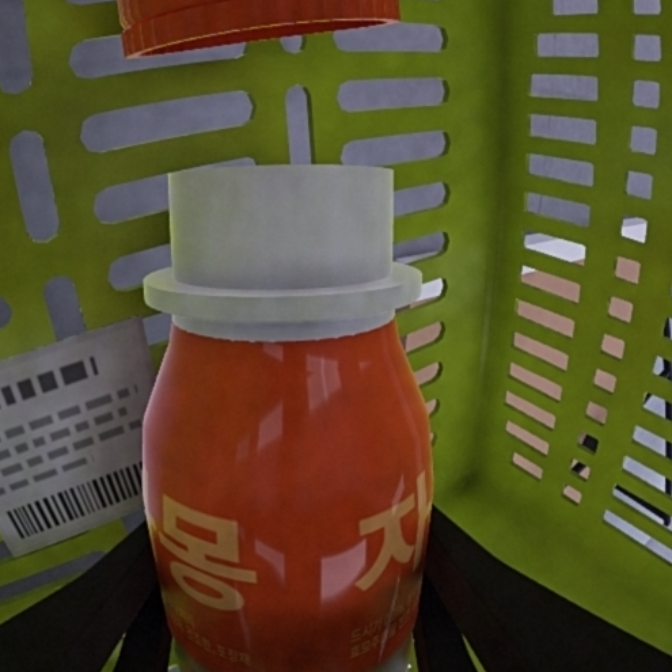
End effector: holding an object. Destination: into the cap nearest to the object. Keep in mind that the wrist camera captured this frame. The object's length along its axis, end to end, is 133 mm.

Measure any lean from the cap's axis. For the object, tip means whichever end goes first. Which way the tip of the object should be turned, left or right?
It should be turned to the left.
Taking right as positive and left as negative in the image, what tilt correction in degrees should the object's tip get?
-7°
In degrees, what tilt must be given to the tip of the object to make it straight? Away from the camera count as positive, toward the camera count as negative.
-14°
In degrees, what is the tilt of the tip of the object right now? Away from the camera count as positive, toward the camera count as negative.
+14°
